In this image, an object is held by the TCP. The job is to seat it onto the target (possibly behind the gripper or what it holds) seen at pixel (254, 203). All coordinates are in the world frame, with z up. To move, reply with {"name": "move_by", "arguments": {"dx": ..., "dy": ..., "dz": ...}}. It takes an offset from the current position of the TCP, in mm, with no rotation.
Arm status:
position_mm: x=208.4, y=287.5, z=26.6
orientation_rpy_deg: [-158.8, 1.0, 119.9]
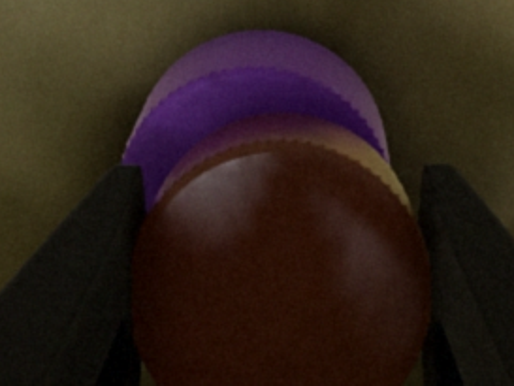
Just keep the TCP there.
{"name": "move_by", "arguments": {"dx": 0.0, "dy": 0.0, "dz": 0.0}}
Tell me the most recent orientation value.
[-158.8, 1.0, 119.9]
